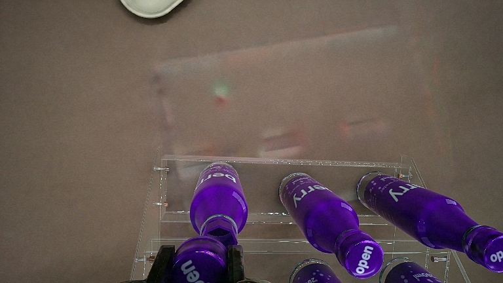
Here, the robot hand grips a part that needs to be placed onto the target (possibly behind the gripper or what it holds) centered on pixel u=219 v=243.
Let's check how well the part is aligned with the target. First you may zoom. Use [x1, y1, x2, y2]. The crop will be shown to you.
[140, 143, 280, 283]
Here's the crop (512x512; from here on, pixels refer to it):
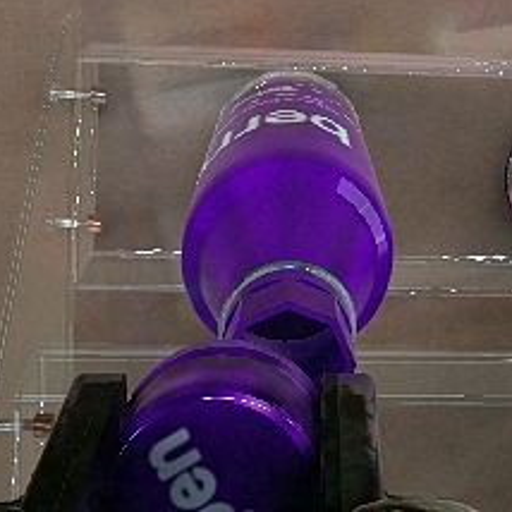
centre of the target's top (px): (288, 367)
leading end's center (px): (225, 443)
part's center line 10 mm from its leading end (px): (218, 474)
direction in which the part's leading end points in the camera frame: [-0.07, -0.01, 1.00]
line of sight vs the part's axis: 22°
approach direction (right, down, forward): [-0.10, -0.09, 0.99]
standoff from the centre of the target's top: 41.6 mm
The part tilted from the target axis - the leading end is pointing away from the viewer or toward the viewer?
away
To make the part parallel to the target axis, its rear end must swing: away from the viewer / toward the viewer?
away
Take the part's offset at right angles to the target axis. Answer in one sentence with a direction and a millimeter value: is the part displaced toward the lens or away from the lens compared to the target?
It is displaced 6.9 mm toward the lens.
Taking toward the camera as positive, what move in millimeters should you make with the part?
-6.9 mm
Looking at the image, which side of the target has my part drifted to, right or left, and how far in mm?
Left, 9.1 mm
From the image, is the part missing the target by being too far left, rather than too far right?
Yes
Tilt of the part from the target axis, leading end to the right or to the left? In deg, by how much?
2° right
